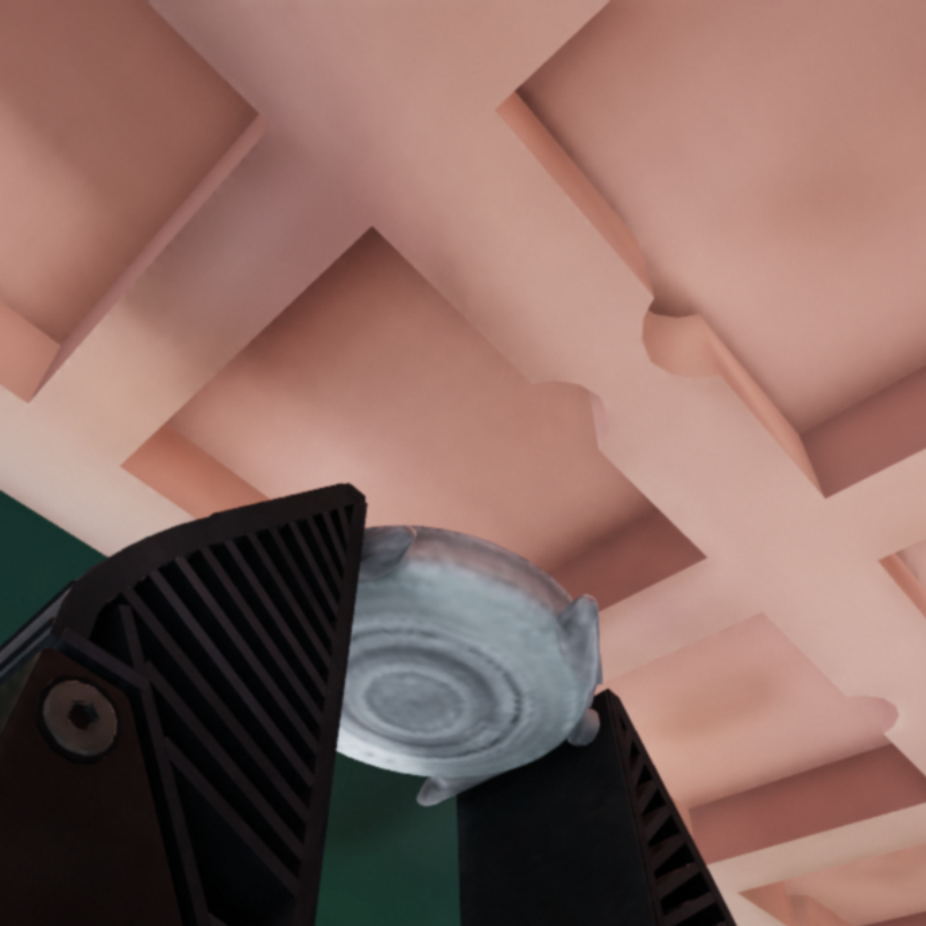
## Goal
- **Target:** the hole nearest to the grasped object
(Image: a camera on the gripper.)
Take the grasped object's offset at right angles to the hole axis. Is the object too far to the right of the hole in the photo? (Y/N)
Y

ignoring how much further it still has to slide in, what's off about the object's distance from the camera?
it's too close

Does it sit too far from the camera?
No.

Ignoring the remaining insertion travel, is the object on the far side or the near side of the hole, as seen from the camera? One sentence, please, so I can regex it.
It is on the near side.

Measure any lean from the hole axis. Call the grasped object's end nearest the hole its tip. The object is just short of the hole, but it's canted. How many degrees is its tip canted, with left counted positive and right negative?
-6°
